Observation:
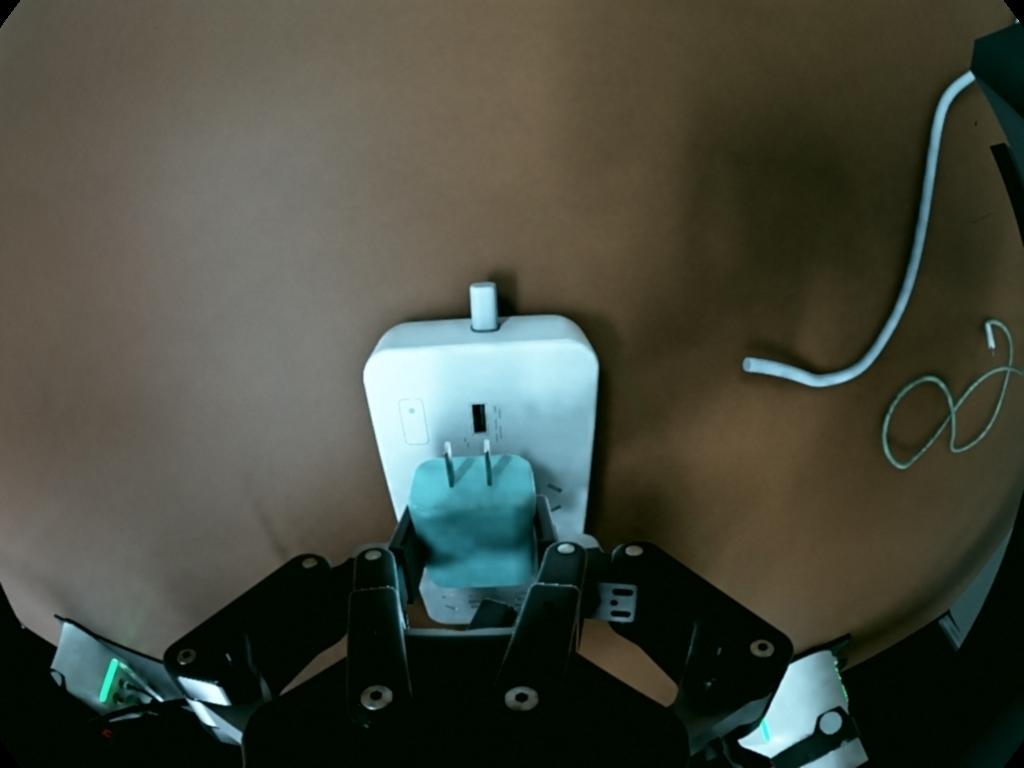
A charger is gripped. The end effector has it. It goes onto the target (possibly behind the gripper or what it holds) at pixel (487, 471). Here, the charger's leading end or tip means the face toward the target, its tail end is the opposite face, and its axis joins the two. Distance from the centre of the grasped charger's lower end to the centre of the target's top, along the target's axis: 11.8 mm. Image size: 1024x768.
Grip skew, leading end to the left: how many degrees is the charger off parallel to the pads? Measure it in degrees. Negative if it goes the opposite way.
0
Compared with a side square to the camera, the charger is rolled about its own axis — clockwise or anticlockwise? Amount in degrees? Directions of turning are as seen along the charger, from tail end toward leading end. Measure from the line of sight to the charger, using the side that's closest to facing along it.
anticlockwise, 6°
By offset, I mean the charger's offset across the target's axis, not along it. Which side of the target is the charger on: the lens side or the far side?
the far side
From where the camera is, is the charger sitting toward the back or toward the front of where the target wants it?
back
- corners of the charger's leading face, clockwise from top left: (424, 456), (519, 451), (522, 530), (441, 534)
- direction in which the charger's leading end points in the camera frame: [-0.05, -0.47, 0.88]
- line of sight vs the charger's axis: 43°
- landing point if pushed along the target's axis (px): (477, 478)
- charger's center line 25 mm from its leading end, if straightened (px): (476, 544)
